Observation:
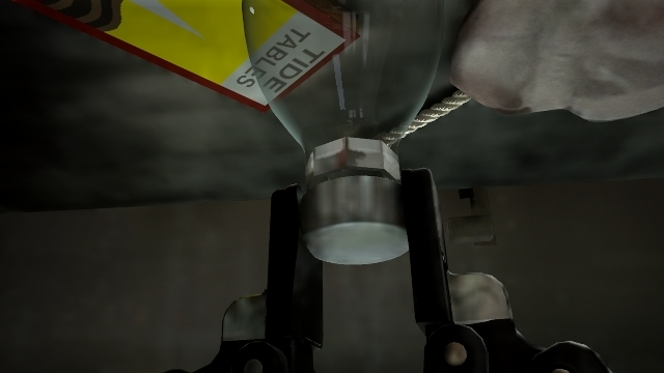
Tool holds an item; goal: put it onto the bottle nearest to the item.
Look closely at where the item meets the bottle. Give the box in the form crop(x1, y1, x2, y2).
crop(290, 110, 450, 270)
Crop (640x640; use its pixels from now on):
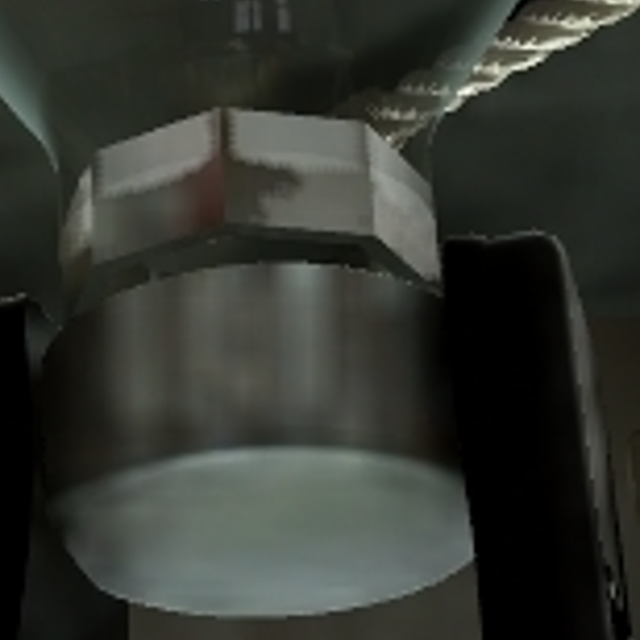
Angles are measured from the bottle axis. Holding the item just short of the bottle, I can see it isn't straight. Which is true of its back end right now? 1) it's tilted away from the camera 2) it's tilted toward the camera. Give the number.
2
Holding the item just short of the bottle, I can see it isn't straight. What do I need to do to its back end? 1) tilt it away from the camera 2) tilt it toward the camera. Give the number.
1
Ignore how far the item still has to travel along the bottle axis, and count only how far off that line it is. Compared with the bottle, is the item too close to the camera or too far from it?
Too far
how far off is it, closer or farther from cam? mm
farther, 2.8 mm
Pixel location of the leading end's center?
(263,373)
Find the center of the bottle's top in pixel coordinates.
(250,315)
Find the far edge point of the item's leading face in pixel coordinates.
(268,468)
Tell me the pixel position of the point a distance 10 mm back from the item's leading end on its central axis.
(270,512)
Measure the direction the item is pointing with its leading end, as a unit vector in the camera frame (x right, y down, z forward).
[-0.02, -0.87, 0.49]
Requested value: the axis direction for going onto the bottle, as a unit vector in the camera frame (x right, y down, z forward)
[-0.02, -0.89, 0.46]
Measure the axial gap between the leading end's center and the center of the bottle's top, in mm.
3.0 mm
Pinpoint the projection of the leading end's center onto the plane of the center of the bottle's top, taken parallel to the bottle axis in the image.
(261,333)
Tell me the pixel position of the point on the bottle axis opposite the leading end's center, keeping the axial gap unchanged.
(252,355)
